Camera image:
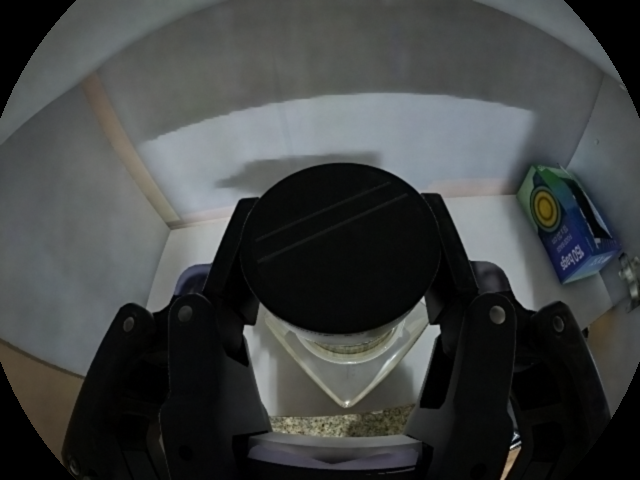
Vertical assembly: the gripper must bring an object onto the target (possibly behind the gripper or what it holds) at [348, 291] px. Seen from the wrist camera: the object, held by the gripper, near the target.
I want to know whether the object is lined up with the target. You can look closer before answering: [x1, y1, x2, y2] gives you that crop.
[200, 150, 440, 390]
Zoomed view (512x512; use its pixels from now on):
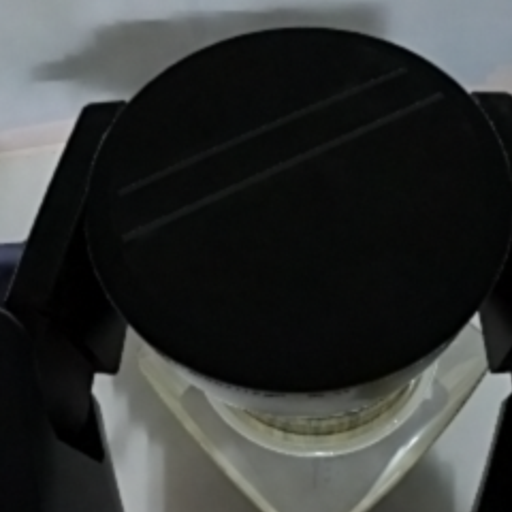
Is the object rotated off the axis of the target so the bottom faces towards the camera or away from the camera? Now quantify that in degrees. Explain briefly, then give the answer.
If it were straight, the object would be seen about 32° from end-on
It's seen about 29° from end-on
Its back end leans 32 - 29 = 3° towards the camera, so its bottom points away from the camera
Answer: away, 3 degrees
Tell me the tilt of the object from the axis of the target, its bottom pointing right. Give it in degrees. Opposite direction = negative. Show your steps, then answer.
Bottom at (301, 237)
10 mm back along its center line: (299, 202)
If it were straight, that would be at (298, 199)
The difference has a component of 0.0 px right
At about 7.33 px/mm, that's 0.0 / 7.33 = 0.0 mm
Its back end leans asin(0.0 / 10) = 0° that way
Answer: 0
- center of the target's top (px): (316, 301)
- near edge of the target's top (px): (318, 427)
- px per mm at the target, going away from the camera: 4.7
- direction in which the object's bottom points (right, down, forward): [0.10, 0.55, 0.83]
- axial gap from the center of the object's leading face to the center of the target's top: 23.6 mm
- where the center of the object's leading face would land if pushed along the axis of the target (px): (304, 301)
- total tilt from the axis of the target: 3 degrees
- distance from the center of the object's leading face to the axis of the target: 2.3 mm
